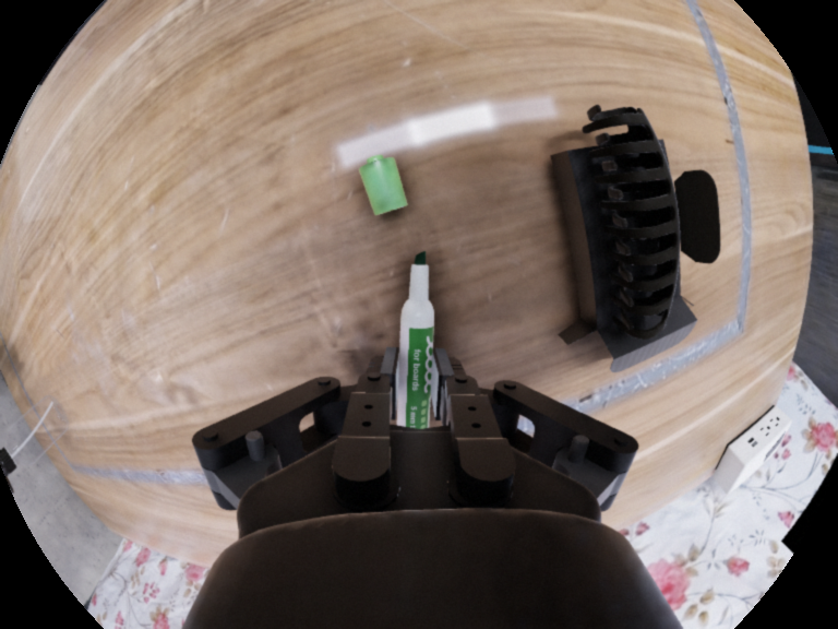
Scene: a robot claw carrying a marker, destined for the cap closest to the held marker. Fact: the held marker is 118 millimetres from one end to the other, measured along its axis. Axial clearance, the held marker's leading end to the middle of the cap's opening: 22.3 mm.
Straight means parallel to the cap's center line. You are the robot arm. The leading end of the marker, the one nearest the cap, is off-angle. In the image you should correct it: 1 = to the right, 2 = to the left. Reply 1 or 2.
2
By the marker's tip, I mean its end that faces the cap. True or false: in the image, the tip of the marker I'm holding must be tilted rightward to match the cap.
False
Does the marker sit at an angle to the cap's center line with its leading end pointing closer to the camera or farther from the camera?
farther
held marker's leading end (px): (422, 251)
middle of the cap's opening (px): (391, 210)
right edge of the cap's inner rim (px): (401, 207)
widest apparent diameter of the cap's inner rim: 21 px
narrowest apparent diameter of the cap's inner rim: 0 px
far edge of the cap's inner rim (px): (391, 210)
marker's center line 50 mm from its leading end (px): (417, 353)
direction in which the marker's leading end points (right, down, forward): [0.04, -0.97, -0.23]
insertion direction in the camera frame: [-0.29, -0.90, -0.33]
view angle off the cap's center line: 89.4 deg
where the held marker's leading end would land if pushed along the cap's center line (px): (408, 205)
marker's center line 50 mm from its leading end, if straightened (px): (449, 344)
